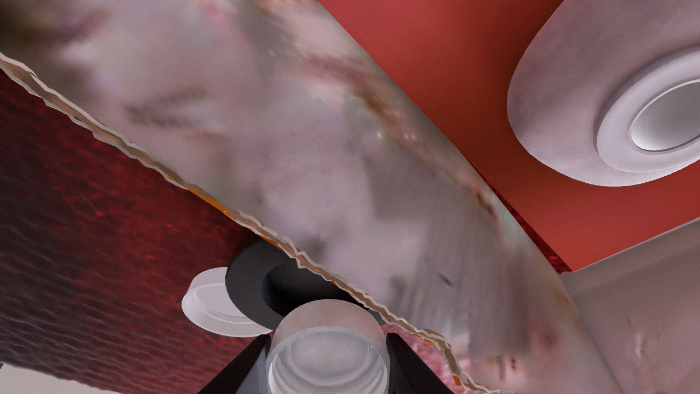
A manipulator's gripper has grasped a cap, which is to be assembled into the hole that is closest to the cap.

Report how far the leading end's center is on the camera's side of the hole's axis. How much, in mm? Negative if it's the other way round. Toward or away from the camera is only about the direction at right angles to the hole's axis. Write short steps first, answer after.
Leading end at (329,343), hole at (318,294)
Gap along the axis ≈ 16.8 mm
Pushed straight in, it lands at (331,295)
Its miss has a component of 0.1 px away from the camera
Scale that way ≈ 1.71 px/mm
Offset = 0.1 / 1.71 = 0.1 mm
So: -0.1
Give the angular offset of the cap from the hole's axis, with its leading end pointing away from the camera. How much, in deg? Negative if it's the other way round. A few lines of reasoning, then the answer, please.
If it were straight, the cap would be seen about 63° from end-on
It's seen about 41° from end-on
Its tail end leans 63 - 41 = 22° toward the camera, so its leading end points away from the camera
So: 22
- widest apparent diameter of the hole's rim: 115 px
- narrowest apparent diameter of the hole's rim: 66 px
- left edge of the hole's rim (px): (260,291)
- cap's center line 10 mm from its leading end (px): (328,368)
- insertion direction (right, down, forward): [0.00, -0.66, 0.75]
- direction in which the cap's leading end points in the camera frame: [-0.03, -0.34, 0.94]
